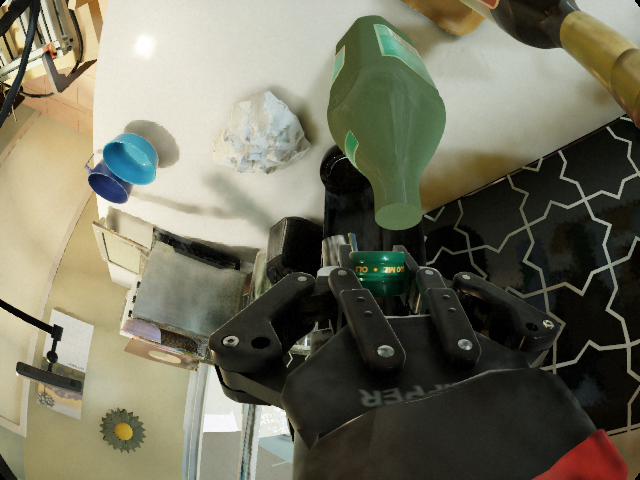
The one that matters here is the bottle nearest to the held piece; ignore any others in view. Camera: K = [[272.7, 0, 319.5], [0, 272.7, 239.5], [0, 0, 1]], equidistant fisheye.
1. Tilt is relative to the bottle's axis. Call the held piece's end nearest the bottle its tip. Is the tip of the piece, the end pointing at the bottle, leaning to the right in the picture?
Yes
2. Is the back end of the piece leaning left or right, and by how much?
Left, 3°
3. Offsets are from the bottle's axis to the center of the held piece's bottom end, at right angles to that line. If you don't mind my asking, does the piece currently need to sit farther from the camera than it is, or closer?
closer
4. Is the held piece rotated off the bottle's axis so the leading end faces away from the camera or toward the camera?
toward
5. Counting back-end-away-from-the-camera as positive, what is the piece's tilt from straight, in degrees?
26 degrees
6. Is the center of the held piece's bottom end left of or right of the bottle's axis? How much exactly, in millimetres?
left, 12.5 mm
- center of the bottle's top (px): [398, 217]
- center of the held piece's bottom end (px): [377, 251]
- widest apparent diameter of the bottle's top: 48 px
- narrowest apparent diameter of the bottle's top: 27 px
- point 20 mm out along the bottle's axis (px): [401, 251]
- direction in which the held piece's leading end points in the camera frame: [0.02, -1.00, 0.05]
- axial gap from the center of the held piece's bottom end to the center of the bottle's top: 10.9 mm
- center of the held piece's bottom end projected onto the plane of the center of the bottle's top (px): [376, 234]
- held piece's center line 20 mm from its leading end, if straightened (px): [377, 285]
